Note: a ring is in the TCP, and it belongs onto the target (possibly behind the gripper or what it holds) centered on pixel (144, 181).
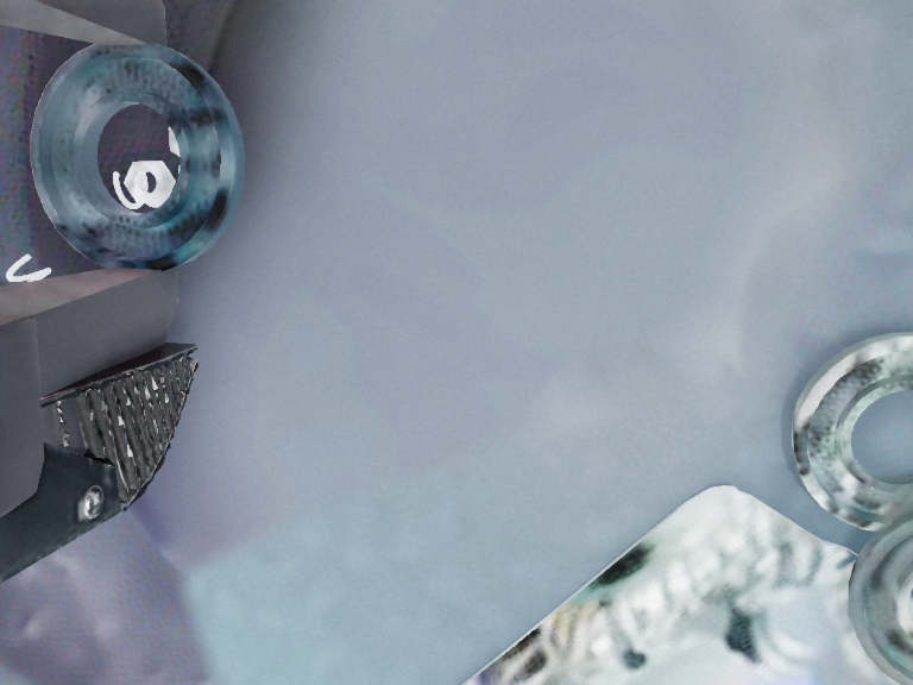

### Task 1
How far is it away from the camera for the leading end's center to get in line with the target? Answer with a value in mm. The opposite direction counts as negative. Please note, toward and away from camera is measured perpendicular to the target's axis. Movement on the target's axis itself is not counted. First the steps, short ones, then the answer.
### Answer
Leading end at [144, 159], target at [144, 181]
Gap along the axis ≈ 4.7 mm
Pushed straight on, it lands at [153, 160]
Its miss has a component of 9.9 px towards the camera
Scale that way ≈ 4.44 px/mm
Offset = 9.9 / 4.44 = 2.2 mm
So: 2.2
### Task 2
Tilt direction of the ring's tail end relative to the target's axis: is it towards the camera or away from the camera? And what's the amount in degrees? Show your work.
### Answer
Leading end at [144, 159]
10 mm back along its center line: [115, 158]
If it were straight, that would be at [122, 158]
The difference has a component of 7.7 px away from the camera
At about 4.81 px/mm, that's 7.7 / 4.81 = 1.6 mm
Its tail end leans asin(1.6 / 10) = 9° that way, so its leading end points towards the camera
So: 9° away
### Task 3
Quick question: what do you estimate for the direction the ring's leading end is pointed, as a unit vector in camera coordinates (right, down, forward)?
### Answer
[0.24, -0.17, 0.96]
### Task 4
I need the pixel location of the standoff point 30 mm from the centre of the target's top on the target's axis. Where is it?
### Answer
[74, 181]
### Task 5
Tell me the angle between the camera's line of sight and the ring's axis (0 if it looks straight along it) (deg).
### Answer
33
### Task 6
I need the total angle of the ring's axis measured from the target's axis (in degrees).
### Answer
9
